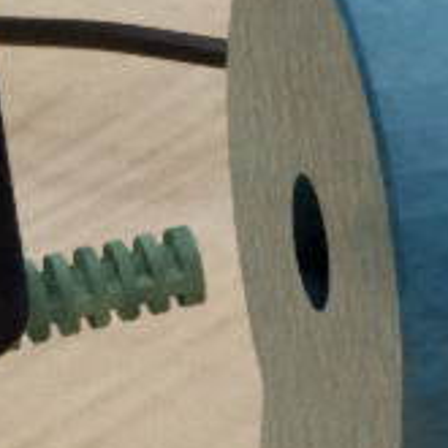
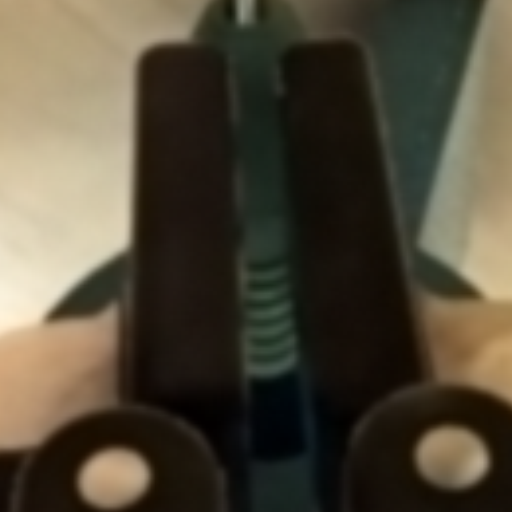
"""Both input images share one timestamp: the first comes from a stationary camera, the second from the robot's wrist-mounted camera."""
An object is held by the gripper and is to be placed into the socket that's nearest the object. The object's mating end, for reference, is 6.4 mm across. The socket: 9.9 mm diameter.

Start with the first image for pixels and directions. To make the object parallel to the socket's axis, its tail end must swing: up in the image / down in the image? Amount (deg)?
5° up
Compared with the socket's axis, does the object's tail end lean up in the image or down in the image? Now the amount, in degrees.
5° down
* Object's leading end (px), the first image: (195, 264)
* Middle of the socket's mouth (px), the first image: (310, 242)
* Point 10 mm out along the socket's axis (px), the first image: (173, 261)
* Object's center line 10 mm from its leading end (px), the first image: (58, 295)
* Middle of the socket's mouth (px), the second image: (271, 413)
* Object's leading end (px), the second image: (264, 351)
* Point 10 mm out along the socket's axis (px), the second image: (269, 343)
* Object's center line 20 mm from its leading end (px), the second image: (255, 176)
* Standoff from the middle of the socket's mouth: 9 mm
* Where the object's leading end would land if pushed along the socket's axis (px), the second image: (265, 411)
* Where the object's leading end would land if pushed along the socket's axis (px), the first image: (312, 248)
